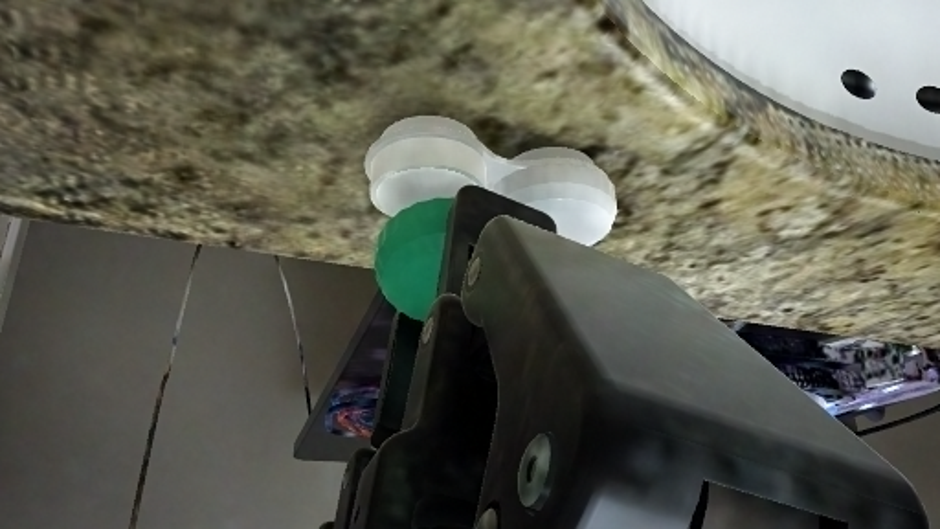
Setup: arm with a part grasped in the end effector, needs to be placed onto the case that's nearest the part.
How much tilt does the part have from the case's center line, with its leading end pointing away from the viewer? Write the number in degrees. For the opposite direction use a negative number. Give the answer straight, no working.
+18.7

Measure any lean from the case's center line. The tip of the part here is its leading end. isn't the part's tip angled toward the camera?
no

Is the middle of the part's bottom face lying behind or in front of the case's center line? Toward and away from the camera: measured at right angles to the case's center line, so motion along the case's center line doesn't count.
In front

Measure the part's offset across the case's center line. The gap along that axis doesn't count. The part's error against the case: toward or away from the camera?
Toward

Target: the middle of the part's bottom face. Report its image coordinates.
[448, 251]

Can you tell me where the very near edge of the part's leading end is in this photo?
[449, 195]

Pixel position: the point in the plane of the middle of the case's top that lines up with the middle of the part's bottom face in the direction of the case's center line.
[448, 189]

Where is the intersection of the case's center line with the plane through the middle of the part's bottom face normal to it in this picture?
[428, 258]
